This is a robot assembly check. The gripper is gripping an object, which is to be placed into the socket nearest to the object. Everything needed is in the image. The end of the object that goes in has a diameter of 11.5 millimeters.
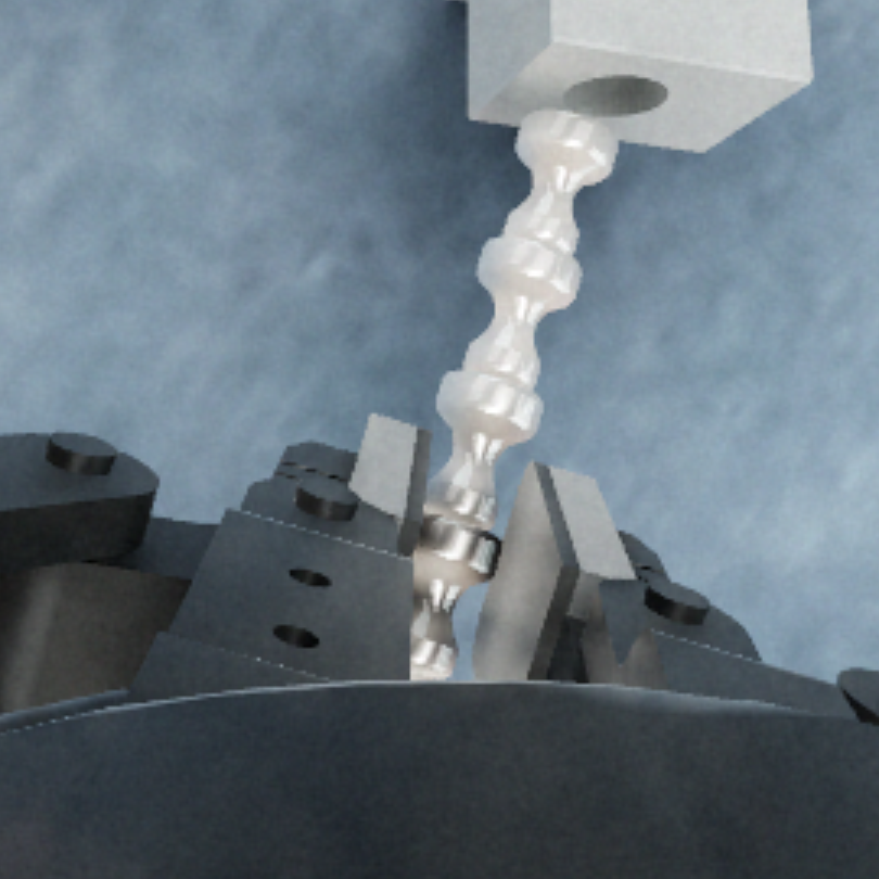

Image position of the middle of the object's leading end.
(571, 129)

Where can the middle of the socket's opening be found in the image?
(615, 96)

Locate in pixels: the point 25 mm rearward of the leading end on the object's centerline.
(513, 327)

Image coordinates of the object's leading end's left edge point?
(523, 118)

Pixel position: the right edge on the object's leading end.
(620, 140)

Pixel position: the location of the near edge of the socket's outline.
(615, 75)

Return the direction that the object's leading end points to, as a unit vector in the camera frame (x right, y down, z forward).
[0.29, -0.91, 0.29]

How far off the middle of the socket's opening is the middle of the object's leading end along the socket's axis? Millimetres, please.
3 mm

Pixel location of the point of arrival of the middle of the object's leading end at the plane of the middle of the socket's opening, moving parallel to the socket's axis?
(570, 102)

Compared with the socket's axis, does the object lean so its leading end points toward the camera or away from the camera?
Away

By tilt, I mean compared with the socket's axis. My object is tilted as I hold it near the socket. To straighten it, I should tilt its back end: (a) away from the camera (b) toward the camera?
a

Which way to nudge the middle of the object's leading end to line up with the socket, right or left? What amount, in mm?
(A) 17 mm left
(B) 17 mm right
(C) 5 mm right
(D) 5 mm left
C

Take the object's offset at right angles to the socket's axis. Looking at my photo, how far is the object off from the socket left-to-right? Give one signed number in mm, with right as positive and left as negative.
-5 mm

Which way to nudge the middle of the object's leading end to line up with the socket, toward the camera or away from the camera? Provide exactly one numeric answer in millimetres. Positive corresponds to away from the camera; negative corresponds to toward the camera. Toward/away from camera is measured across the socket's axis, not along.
-1

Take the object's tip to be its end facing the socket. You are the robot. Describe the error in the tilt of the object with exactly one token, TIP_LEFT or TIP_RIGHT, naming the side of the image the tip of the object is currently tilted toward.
TIP_RIGHT

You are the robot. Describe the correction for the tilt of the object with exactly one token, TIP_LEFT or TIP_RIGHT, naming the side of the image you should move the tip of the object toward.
TIP_LEFT

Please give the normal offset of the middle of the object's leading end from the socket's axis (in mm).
5 mm
